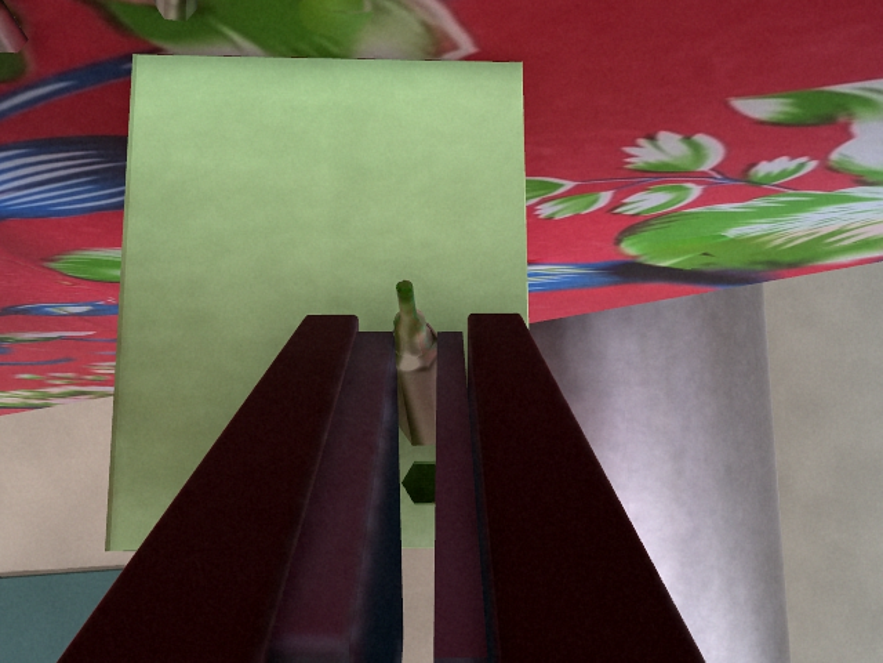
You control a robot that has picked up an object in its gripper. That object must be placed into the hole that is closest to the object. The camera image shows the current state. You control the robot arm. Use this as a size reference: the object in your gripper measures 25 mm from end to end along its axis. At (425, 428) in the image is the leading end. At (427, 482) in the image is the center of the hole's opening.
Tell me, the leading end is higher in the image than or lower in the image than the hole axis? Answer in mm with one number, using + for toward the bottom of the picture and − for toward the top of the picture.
-5
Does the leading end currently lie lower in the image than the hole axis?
no
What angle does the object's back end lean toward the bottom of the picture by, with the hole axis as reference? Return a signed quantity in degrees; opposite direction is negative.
-20
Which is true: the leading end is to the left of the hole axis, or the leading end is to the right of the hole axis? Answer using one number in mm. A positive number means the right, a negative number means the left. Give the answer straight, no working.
-1
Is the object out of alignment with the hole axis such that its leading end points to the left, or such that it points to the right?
right
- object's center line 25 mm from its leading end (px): (404, 284)
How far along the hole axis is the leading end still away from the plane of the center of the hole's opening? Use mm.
Hard to tell when looking along the axis: probably 25 to 37 mm. A side view would settle it.
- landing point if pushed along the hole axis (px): (416, 443)
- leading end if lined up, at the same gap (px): (440, 481)
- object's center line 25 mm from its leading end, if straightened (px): (440, 404)
